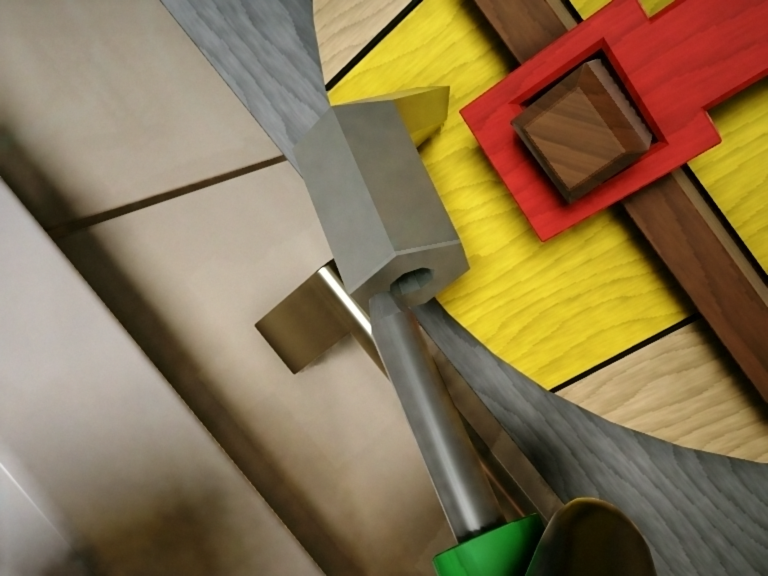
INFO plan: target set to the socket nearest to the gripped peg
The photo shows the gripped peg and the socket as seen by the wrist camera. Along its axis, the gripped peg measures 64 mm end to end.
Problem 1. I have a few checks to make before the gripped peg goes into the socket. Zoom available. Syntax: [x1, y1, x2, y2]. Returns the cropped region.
[250, 220, 500, 470]
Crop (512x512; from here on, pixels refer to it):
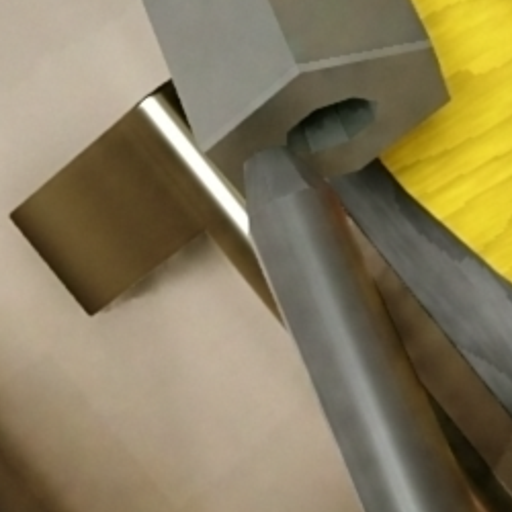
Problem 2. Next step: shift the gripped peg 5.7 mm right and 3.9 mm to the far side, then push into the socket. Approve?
Yes. It's already straight, so go ahead.
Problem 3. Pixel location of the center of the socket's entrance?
x=332, y=125
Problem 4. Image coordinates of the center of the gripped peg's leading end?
x=266, y=156
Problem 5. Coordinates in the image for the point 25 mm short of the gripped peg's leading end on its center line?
x=396, y=457
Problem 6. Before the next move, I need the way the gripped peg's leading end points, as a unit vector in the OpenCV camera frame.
[-0.36, -0.84, 0.41]
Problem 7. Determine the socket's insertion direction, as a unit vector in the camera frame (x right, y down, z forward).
[-0.35, -0.84, 0.41]
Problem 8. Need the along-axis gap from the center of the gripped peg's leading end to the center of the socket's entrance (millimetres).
1.9 mm
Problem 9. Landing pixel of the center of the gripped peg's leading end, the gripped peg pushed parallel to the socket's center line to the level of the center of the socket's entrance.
x=257, y=135
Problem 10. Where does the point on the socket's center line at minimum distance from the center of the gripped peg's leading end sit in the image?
x=341, y=146
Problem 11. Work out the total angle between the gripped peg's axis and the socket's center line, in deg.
1°
